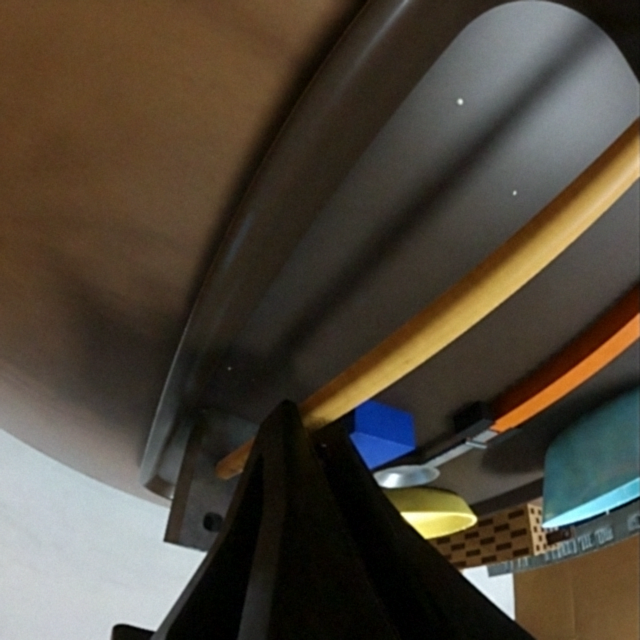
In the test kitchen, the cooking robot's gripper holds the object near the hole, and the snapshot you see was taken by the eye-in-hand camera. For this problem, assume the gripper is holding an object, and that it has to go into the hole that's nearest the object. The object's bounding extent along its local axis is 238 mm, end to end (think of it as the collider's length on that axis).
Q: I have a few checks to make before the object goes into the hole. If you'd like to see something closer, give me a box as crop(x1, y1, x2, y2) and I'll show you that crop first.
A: crop(170, 410, 270, 510)
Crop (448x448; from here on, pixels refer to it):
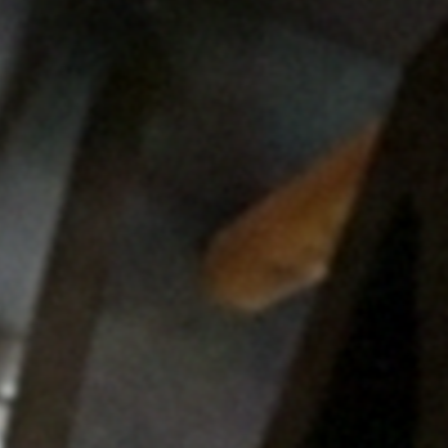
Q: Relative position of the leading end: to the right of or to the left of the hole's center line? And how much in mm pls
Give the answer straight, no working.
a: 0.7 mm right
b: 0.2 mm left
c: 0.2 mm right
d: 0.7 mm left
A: d
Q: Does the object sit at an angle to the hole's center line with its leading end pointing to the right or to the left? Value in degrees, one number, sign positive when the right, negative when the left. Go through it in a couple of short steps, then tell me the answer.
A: Leading end at (235, 273)
10 mm back along its center line: (272, 251)
If it were straight, that would be at (271, 252)
The difference has a component of 1.0 px to the right
At about 11.04 px/mm, that's 1.0 / 11.04 = 0.1 mm
Its back end leans asin(0.1 / 10) = 1° that way, so its leading end points to the left
=> -1
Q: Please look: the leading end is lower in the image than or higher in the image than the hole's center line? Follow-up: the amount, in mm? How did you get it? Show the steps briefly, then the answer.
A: Leading end at (235, 273), hole at (244, 243)
Gap along the axis ≈ 0.7 mm
Pushed straight in, it lands at (232, 275)
Its miss has a component of 33.5 px toward the bottom of the picture
Scale that way ≈ 10.04 px/mm
Offset = 33.5 / 10.04 = 3.3 mm
=> 3.3 mm lower
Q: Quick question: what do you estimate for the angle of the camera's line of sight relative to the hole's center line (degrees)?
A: 23
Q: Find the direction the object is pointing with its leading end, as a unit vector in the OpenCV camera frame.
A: [-0.56, 0.57, 0.60]
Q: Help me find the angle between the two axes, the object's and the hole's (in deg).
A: 1
